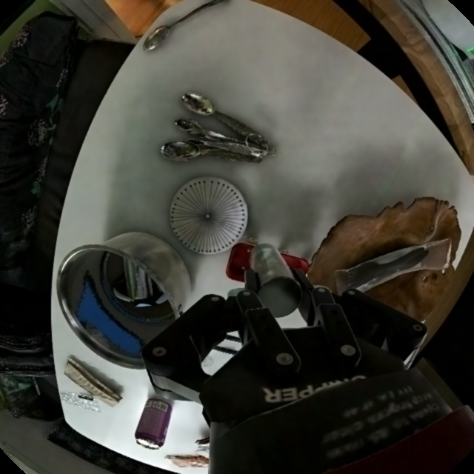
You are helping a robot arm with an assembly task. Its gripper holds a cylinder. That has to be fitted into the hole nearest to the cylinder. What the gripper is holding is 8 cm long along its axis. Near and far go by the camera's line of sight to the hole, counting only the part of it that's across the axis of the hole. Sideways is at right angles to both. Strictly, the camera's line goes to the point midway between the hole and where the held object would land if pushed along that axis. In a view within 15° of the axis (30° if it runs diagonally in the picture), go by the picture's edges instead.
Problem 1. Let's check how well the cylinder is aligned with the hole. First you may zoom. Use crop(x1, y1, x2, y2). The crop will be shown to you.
crop(190, 140, 350, 300)
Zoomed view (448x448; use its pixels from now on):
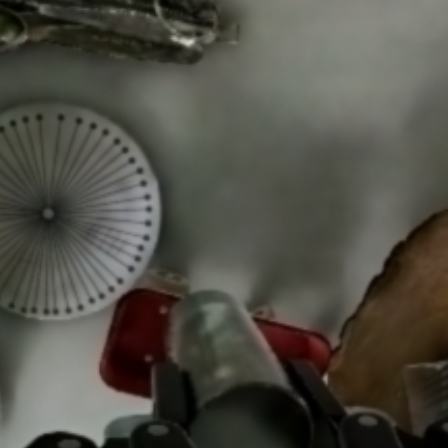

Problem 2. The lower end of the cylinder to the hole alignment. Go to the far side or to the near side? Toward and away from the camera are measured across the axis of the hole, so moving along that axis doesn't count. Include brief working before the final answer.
Leading end at (207, 332), hole at (218, 363)
Gap along the axis ≈ 36.9 mm
Pushed straight in, it lands at (196, 302)
Its miss has a component of 65.0 px to the near side
Scale that way ≈ 2.2 px/mm
Offset = 65.0 / 2.2 = 29.5 mm
=> Far side

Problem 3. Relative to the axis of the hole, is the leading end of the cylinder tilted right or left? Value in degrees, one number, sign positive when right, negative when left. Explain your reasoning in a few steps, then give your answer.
Leading end at (207, 332)
50 mm back along its center line: (230, 391)
If it were straight, that would be at (228, 392)
The difference has a component of 1.9 px right
At about 3.54 px/mm, that's 1.9 / 3.54 = 0.5 mm
Its tail end leans asin(0.5 / 50) = 1° that way, so its leading end points left
=> -1

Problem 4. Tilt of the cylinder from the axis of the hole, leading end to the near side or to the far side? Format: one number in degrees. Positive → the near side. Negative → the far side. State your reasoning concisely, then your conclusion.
Leading end at (207, 332)
50 mm back along its center line: (230, 391)
If it were straight, that would be at (228, 392)
The difference has a component of 0.4 px to the near side
At about 3.13 px/mm, that's 0.4 / 3.13 = 0.1 mm
Its tail end leans asin(0.1 / 50) = 0° that way
=> 0
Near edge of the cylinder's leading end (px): (193, 292)
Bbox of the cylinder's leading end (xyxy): [162, 289, 251, 373]
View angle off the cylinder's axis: 21 degrees
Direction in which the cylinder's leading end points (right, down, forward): [-0.01, -0.24, 0.97]
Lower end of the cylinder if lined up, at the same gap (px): (231, 401)
